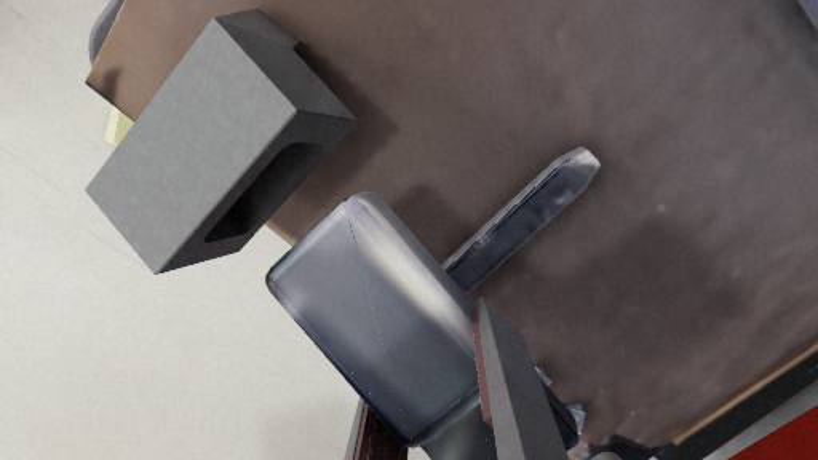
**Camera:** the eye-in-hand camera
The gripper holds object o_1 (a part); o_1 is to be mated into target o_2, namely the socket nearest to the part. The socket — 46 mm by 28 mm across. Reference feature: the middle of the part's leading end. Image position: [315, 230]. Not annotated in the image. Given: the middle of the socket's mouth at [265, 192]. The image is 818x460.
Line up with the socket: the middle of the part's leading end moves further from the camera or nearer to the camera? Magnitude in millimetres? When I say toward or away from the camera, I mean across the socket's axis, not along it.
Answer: 3.9 mm nearer
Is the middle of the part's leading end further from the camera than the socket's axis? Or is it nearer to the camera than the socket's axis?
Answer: further
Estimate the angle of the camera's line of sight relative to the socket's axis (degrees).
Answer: 71
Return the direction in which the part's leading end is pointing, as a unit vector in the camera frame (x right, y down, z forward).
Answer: [-0.65, -0.76, 0.00]
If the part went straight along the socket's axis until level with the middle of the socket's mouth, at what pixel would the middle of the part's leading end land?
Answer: [278, 187]
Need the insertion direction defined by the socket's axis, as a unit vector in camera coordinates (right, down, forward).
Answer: [-0.67, -0.74, 0.11]
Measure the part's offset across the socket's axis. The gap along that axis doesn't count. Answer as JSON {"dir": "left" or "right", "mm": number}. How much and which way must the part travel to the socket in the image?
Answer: {"dir": "left", "mm": 4.2}
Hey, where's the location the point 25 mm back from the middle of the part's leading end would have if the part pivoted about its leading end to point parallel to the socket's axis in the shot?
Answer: [364, 286]
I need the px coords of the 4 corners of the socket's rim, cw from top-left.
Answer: [287, 141], [328, 144], [247, 233], [197, 245]
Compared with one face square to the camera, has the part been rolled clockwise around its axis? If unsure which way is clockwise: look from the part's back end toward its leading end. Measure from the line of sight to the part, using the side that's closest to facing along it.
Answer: no
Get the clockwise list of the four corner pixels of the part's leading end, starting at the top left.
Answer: [259, 276], [347, 193], [368, 187], [288, 260]
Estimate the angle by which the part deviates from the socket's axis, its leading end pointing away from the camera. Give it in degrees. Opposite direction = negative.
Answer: -6
